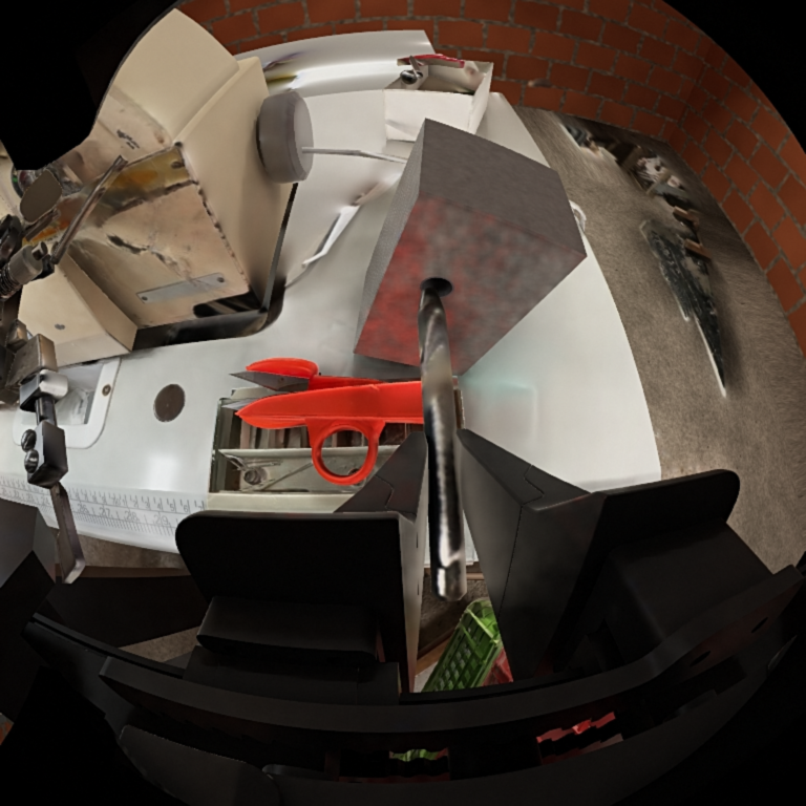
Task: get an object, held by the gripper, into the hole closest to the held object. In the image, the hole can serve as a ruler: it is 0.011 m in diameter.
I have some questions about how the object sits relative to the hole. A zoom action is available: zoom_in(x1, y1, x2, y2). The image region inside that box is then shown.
zoom_in(380, 280, 520, 420)
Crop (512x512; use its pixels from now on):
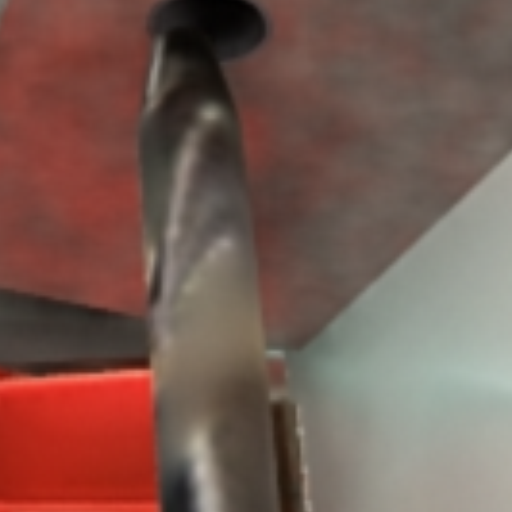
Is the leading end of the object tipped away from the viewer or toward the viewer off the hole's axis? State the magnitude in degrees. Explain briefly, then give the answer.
If it were straight, the object would be seen about 51° from end-on
It's seen about 52° from end-on
Its tail end leans 52 - 51 = 1° away from the viewer, so its leading end points toward the viewer
So: Toward, 1 degree
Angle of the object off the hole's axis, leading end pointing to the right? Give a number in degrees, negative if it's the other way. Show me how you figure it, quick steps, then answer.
Leading end at (181, 46)
30 mm back along its center line: (204, 317)
If it were straight, that would be at (167, 315)
The difference has a component of 37.3 px to the right
At about 11.49 px/mm, that's 37.3 / 11.49 = 3.2 mm
Its tail end leans asin(3.2 / 30) = 6° that way, so its leading end points to the left
So: -6
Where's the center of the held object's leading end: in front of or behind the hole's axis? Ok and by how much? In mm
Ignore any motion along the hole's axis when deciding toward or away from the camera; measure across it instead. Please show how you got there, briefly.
Leading end at (181, 46), hole at (210, 27)
Gap along the axis ≈ 2.3 mm
Pushed straight in, it lands at (182, 28)
Its miss has a component of 2.7 px away from the viewer
Scale that way ≈ 6.41 px/mm
Offset = 2.7 / 6.41 = 0.4 mm
So: Behind, 0.4 mm
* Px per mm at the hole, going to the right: 10.2
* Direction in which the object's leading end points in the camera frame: [-0.03, -0.93, 0.36]
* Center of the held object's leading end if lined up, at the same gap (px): (209, 45)
